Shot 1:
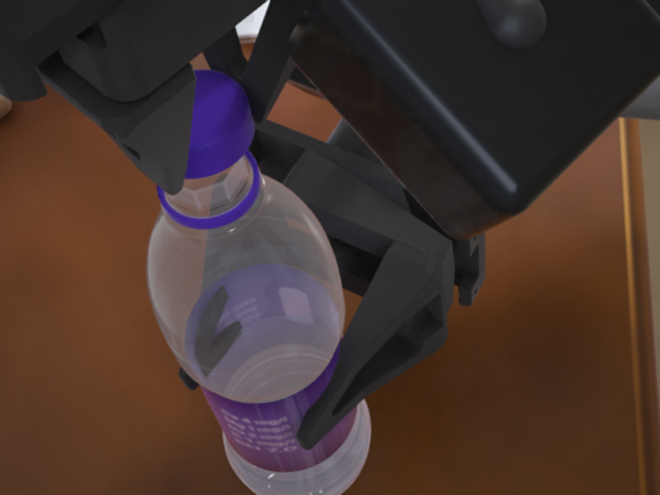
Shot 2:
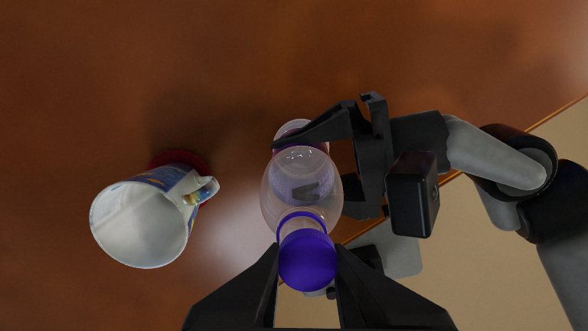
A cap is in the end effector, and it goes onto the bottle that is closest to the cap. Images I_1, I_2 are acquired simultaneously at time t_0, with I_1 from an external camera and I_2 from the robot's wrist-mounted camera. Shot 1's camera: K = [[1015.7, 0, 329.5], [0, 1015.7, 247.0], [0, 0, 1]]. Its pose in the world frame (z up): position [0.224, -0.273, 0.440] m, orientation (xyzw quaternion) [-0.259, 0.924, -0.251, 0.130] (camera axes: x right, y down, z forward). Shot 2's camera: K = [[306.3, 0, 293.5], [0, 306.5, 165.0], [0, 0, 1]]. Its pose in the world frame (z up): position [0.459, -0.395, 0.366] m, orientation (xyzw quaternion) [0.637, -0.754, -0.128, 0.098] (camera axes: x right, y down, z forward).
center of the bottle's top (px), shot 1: (199, 157)
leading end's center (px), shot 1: (200, 136)
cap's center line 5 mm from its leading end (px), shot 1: (196, 124)
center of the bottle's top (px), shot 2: (301, 247)
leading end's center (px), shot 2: (306, 254)
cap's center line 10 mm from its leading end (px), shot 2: (307, 265)
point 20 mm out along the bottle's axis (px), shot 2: (302, 271)
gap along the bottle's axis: 6.6 mm
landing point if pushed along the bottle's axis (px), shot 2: (306, 246)
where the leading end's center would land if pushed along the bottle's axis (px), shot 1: (206, 151)
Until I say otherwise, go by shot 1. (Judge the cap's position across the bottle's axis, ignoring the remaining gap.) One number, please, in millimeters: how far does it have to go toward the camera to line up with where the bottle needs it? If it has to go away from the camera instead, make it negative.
+1.3 mm
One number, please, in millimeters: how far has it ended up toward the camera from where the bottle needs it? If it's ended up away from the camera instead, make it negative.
-1.3 mm
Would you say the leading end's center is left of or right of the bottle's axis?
right
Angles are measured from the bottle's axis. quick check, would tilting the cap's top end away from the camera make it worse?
yes
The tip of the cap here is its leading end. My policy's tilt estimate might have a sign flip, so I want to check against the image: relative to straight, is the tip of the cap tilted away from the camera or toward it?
The tip is tilted toward the camera.
